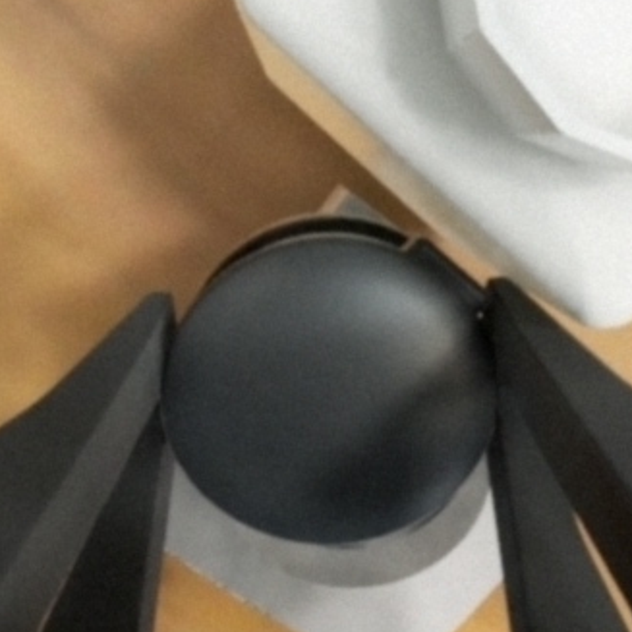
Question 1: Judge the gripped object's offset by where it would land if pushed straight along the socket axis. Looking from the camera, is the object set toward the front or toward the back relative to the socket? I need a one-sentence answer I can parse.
It is set toward the front.
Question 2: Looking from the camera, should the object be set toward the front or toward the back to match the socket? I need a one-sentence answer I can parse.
It should be set toward the back.
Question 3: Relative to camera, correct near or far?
Far
